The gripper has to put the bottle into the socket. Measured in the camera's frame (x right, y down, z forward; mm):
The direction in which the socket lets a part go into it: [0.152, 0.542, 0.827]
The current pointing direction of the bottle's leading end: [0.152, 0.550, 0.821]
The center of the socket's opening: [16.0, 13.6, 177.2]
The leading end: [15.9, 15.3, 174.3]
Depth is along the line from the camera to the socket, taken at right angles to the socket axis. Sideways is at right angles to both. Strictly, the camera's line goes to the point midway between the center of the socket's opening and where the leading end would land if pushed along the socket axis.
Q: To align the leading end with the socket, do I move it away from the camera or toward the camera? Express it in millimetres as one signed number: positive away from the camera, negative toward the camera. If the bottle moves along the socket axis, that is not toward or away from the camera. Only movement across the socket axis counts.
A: 3
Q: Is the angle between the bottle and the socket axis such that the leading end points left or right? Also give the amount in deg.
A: 0°
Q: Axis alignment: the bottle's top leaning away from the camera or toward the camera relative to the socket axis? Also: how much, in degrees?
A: 1° away
